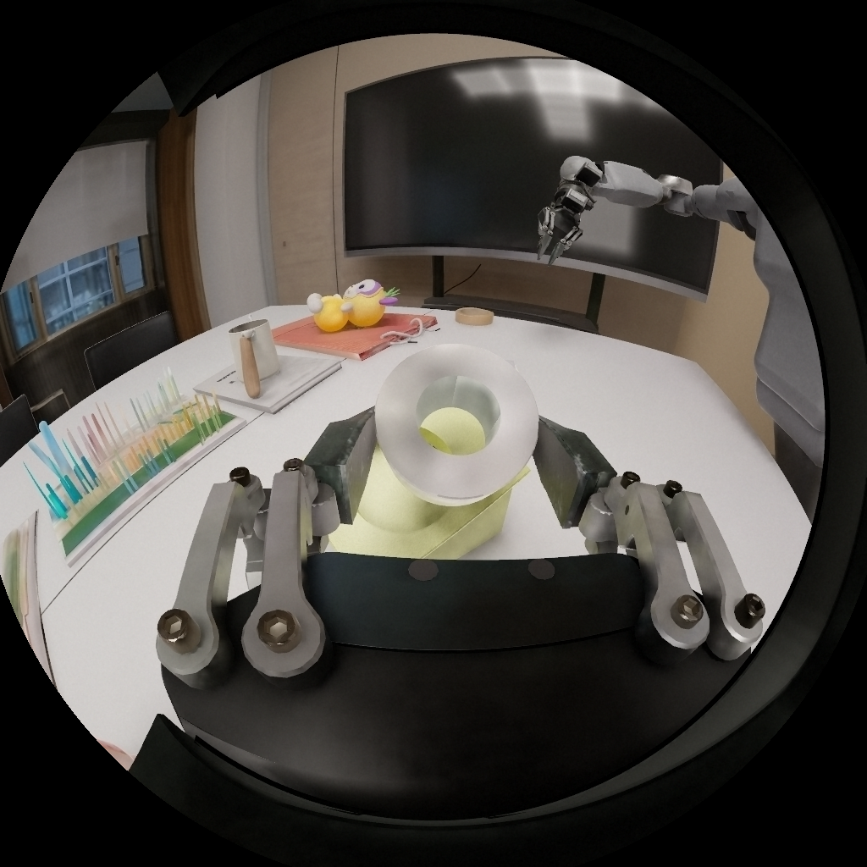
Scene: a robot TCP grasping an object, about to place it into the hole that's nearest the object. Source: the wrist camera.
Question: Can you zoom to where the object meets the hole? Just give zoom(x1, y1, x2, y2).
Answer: zoom(310, 290, 600, 580)
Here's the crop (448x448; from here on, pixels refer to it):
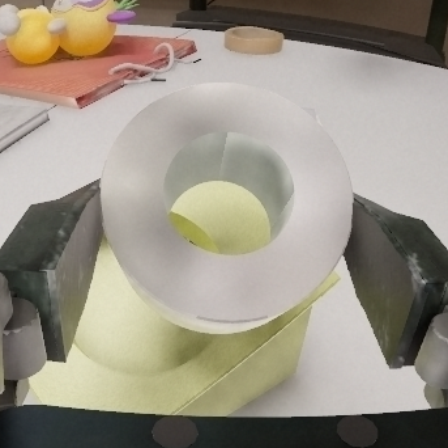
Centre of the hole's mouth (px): [140, 286]
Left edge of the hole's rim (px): [54, 282]
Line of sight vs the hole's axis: 16°
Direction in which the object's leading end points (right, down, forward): [-0.03, 0.30, 0.95]
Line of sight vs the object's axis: 17°
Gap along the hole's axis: 34.2 mm
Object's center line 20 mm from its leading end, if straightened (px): [225, 200]

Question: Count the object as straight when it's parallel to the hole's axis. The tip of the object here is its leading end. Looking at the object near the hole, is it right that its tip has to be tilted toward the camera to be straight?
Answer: Yes

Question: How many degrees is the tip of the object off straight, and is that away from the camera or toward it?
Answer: 6°, away from the camera

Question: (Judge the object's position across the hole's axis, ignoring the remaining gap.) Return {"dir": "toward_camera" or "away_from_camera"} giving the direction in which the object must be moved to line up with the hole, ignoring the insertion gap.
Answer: {"dir": "toward_camera"}

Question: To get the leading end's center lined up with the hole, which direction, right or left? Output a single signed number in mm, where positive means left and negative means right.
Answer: 25.2

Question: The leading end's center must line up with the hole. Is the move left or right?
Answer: Left

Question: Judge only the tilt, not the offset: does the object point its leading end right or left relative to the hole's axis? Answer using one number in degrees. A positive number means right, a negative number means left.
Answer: 1
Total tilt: 6°
